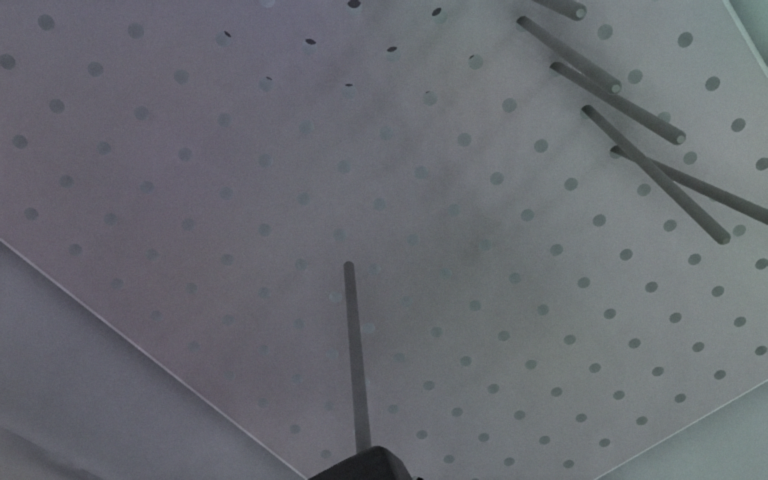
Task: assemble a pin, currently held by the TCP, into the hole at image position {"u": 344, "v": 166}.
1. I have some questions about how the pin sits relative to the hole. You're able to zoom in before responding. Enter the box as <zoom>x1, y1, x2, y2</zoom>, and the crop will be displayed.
<zoom>210, 90, 540, 420</zoom>
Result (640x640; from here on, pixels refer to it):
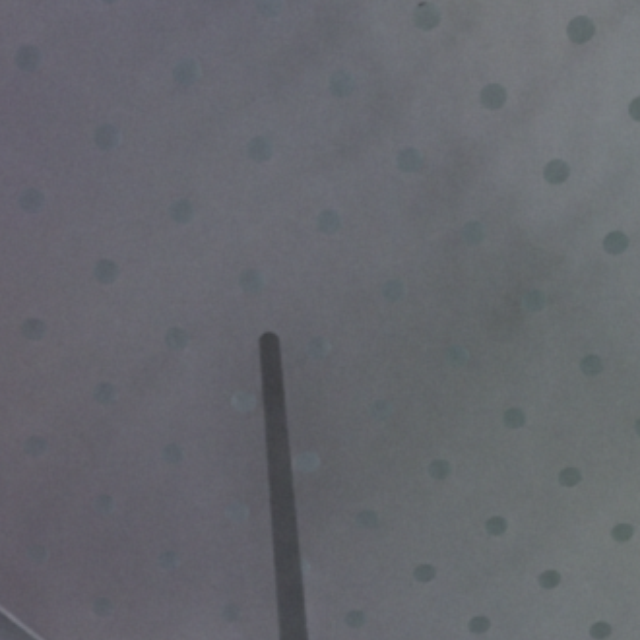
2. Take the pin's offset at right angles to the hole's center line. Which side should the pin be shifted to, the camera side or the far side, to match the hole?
The camera side, 8.6 mm.
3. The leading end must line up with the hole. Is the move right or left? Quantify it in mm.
0.8 mm left
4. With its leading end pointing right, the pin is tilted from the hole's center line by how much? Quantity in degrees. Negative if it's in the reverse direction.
-2
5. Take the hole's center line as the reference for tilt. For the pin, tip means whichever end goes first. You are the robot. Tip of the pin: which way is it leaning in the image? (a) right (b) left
b
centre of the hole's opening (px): (260, 149)
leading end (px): (268, 337)
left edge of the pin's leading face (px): (258, 337)
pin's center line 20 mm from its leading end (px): (280, 477)
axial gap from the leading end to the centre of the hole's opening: 20.6 mm
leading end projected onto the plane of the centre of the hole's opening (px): (268, 233)
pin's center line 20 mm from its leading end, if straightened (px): (269, 478)
